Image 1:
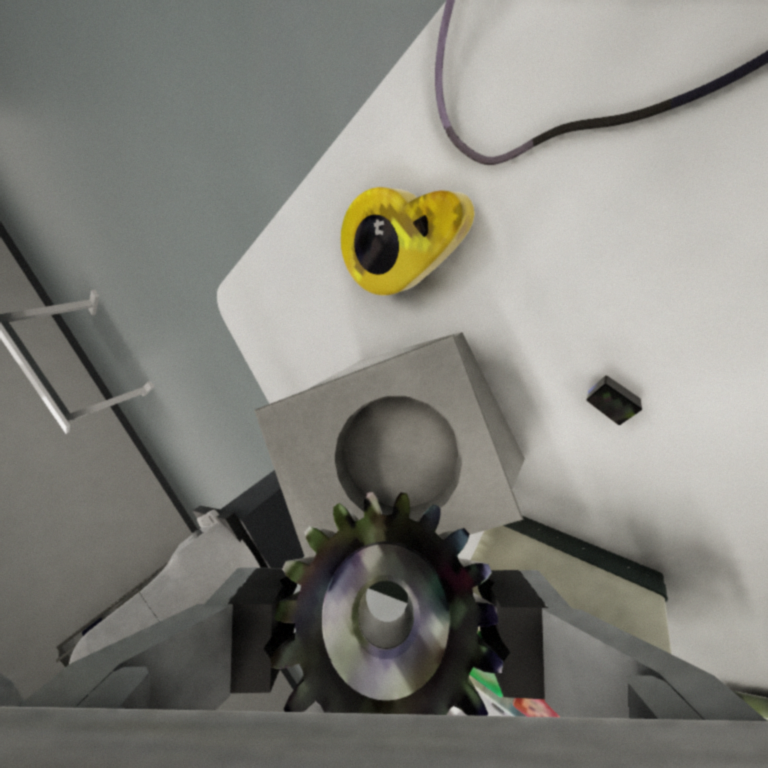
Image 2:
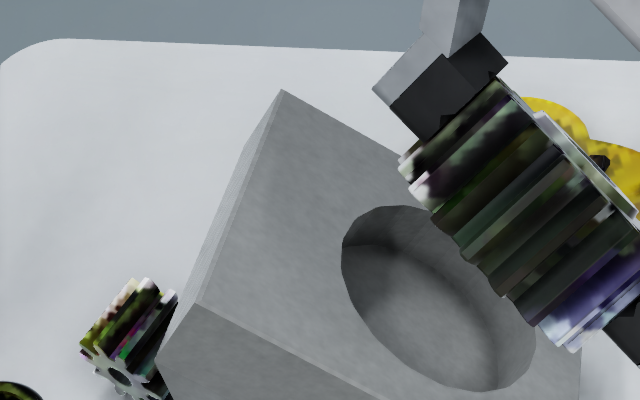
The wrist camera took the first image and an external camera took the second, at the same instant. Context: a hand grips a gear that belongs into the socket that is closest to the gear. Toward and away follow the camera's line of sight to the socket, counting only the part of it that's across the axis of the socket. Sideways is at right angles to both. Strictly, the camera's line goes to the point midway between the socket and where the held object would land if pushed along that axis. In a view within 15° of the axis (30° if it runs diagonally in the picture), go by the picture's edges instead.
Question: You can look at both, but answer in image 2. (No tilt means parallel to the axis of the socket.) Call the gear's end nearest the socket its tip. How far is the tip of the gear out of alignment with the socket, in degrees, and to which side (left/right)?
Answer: 5 degrees, left
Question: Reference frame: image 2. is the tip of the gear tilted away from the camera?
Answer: no
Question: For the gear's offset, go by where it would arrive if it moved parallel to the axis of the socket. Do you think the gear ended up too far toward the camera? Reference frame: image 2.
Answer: Yes
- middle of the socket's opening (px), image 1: [396, 459]
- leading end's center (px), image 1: [387, 595]
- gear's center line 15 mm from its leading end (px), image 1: [386, 604]
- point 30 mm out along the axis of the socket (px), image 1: [387, 483]
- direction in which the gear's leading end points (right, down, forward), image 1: [0.02, 0.46, 0.89]
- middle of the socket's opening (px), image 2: [440, 294]
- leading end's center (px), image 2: [486, 254]
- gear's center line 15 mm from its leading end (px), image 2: [543, 202]
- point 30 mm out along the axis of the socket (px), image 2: [512, 214]
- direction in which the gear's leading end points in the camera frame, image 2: [-0.71, 0.68, 0.21]
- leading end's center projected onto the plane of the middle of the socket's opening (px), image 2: [387, 362]
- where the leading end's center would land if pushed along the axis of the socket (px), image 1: [398, 530]
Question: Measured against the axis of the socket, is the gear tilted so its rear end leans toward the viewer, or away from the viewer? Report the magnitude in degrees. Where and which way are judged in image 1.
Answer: toward, 29 degrees
